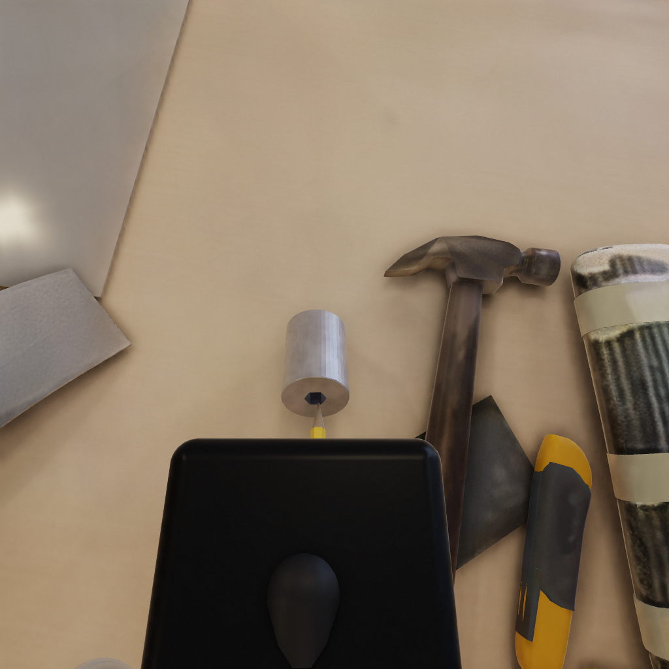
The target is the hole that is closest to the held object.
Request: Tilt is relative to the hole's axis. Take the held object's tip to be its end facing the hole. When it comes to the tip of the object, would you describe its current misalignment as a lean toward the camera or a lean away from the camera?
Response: Toward

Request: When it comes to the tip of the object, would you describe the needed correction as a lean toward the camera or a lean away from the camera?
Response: Away

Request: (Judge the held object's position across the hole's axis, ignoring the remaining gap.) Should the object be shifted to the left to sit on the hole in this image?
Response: Yes

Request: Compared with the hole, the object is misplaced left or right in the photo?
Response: Right

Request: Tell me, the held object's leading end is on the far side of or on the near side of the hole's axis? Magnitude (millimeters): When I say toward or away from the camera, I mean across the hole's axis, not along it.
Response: 0.4 mm to the near side

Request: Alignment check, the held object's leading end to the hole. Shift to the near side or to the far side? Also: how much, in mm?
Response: 0.4 mm to the far side
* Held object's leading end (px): [318, 403]
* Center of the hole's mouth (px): [315, 398]
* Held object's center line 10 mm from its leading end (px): [318, 419]
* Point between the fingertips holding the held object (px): [315, 636]
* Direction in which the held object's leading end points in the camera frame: [-0.01, -0.77, 0.64]
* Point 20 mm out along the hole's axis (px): [315, 430]

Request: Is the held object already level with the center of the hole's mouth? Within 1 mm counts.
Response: No
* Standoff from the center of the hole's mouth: 3.4 mm
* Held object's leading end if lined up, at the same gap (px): [315, 403]
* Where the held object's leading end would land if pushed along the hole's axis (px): [318, 398]
